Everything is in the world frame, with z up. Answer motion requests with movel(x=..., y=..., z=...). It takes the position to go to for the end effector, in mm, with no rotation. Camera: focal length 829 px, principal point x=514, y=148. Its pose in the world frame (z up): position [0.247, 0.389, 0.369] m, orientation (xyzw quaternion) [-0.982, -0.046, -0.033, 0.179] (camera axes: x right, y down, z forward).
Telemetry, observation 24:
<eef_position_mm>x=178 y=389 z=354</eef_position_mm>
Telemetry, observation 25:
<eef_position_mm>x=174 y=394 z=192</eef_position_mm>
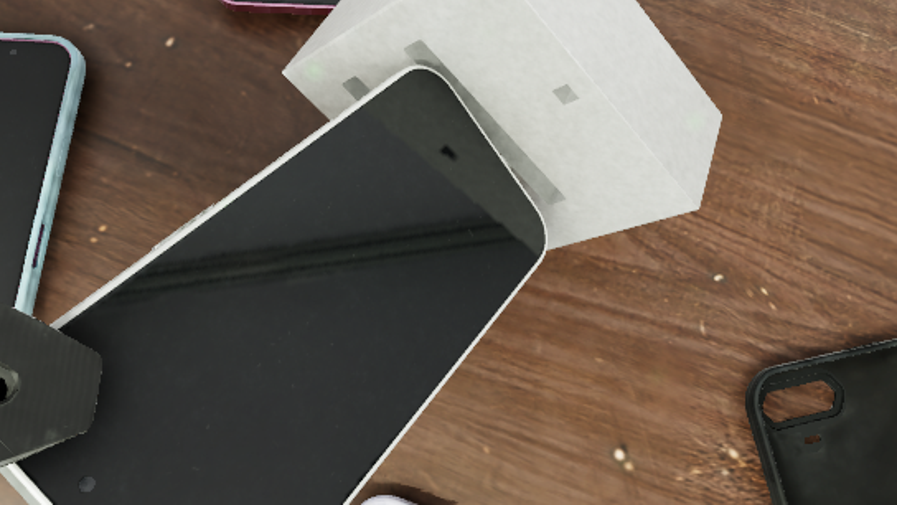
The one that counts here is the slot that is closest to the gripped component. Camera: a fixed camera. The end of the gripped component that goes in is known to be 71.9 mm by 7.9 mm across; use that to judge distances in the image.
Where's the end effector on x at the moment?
174 mm
